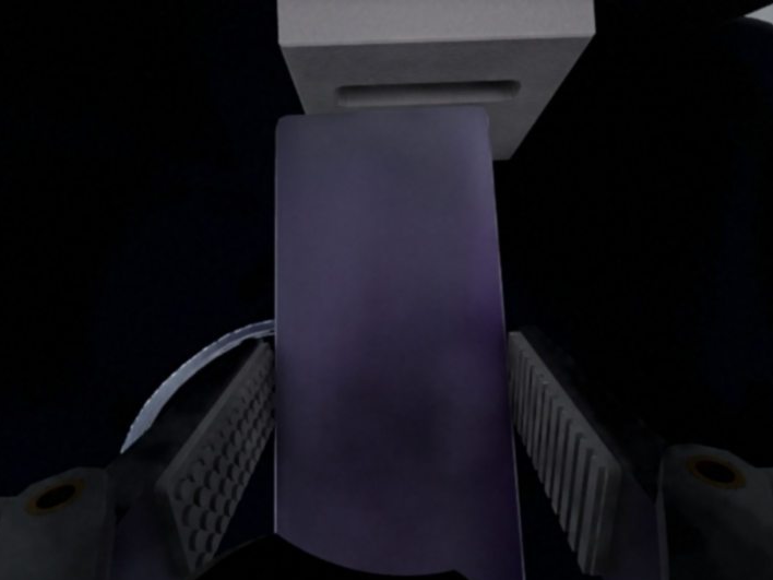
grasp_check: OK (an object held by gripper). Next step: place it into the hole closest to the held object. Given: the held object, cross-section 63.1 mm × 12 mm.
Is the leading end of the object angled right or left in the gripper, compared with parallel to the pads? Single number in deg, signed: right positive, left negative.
0
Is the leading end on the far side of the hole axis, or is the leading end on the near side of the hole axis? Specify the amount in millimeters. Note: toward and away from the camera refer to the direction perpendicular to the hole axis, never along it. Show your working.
Leading end at (381, 116), hole at (426, 93)
Gap along the axis ≈ 16.0 mm
Pushed straight in, it lands at (379, 65)
Its miss has a component of 32.0 px to the near side
Scale that way ≈ 1.87 px/mm
Offset = 32.0 / 1.87 = 17.1 mm
So: 17.1 mm to the near side
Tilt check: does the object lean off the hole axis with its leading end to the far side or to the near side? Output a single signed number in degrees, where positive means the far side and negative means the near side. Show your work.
If it were straight, the object would be seen about 62° from end-on
It's seen about 56° from end-on
Its rear end leans 62 - 56 = 6° to the near side, so its leading end points to the far side
So: 6
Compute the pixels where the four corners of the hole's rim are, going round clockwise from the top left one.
(331, 86), (525, 79), (513, 100), (336, 107)
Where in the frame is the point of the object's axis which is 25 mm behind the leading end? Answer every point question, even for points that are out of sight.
(384, 194)
